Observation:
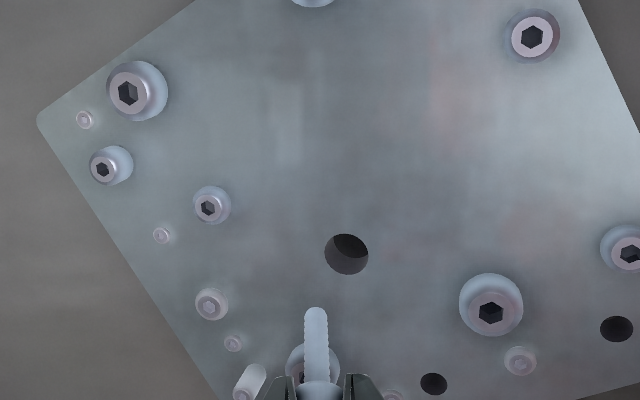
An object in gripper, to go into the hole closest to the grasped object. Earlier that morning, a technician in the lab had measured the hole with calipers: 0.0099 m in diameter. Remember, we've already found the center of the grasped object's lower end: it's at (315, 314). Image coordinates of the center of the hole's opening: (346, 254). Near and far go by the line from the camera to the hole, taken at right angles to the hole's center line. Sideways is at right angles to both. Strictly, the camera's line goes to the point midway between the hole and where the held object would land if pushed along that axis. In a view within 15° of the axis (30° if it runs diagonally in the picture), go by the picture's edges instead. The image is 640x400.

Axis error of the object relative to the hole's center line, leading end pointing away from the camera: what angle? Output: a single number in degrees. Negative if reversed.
-3
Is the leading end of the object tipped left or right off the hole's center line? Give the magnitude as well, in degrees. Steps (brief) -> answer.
Leading end at (315, 314)
20 mm back along its center line: (317, 387)
If it were straight, that would be at (287, 370)
The difference has a component of 34.0 px right
At about 5.53 px/mm, that's 34.0 / 5.53 = 6.1 mm
Its tail end leans asin(6.1 / 20) = 18° that way, so its leading end points left
So: 18° left
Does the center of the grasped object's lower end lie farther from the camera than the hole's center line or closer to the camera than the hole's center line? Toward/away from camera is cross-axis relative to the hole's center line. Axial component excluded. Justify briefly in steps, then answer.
Leading end at (315, 314), hole at (346, 254)
Gap along the axis ≈ 8.9 mm
Pushed straight in, it lands at (325, 295)
Its miss has a component of 45.6 px farther from the camera
Scale that way ≈ 3.89 px/mm
Offset = 45.6 / 3.89 = 11.7 mm
So: Farther
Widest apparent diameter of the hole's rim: 45 px
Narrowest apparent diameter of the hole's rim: 40 px
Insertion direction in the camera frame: [0.25, -0.32, 0.92]
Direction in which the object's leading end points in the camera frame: [-0.02, -0.48, 0.88]
